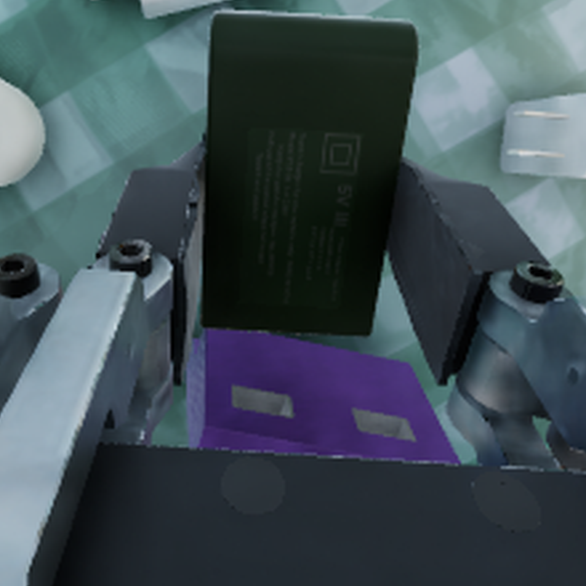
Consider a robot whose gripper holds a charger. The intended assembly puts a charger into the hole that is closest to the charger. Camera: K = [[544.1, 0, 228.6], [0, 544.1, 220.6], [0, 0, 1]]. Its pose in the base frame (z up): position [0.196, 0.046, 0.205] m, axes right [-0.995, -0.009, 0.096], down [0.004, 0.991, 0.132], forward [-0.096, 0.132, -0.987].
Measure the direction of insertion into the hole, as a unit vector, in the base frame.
[0.22, 0.93, -0.29]
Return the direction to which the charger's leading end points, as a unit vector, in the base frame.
[0.02, 0.97, -0.25]
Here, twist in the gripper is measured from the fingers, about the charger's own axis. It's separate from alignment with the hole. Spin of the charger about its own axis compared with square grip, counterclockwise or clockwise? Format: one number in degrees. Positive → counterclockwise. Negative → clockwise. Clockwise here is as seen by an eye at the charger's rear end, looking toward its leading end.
1
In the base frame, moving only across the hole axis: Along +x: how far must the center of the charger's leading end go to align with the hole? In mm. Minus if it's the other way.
-4.0
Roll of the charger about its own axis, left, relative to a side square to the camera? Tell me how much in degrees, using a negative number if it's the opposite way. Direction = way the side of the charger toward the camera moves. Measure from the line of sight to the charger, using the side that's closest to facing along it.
-6
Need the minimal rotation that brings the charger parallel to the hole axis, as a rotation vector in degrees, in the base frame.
[-3, -3, -12]
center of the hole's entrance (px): (262, 401)
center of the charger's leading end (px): (272, 328)
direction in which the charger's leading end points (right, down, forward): [-0.05, 0.93, 0.37]
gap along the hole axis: 24.3 mm
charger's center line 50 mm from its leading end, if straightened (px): (334, 155)
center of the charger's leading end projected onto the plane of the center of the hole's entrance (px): (248, 396)
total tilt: 12 deg
